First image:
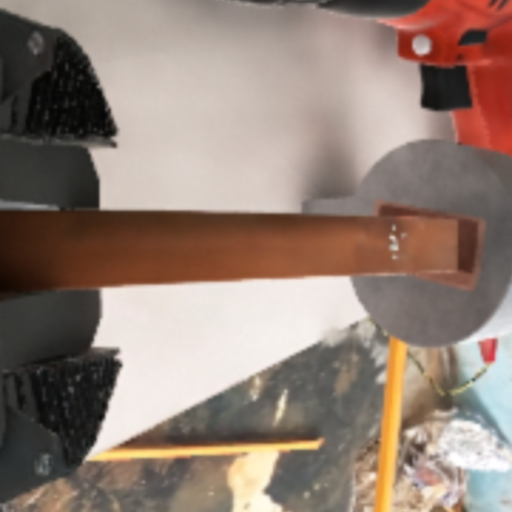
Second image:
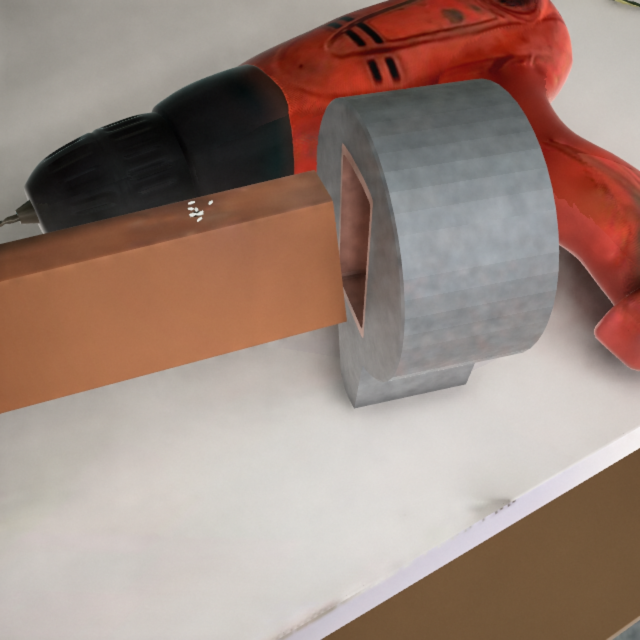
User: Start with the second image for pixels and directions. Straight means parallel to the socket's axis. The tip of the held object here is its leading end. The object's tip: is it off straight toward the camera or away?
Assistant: Toward, by 3°.
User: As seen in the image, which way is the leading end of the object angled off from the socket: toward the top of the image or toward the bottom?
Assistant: top
